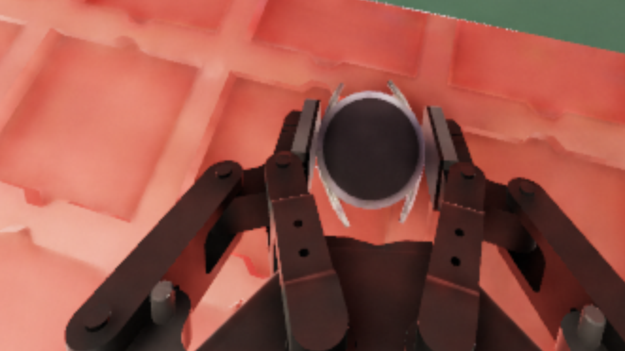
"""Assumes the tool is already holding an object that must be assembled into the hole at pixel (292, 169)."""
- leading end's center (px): (369, 149)
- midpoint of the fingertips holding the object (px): (371, 127)
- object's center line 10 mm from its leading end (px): (370, 146)
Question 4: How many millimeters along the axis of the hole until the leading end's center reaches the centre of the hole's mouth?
Unclear when looking along the axis: roughly 0 to 18 mm. A side view would help.
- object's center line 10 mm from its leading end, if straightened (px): (368, 144)
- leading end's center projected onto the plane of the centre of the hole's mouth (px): (369, 151)
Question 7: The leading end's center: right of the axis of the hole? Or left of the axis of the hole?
right
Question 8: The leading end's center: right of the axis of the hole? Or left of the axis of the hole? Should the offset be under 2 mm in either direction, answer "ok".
right
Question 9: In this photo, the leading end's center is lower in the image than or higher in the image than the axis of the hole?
higher
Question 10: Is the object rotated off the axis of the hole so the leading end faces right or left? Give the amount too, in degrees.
left, 6 degrees
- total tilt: 7 degrees
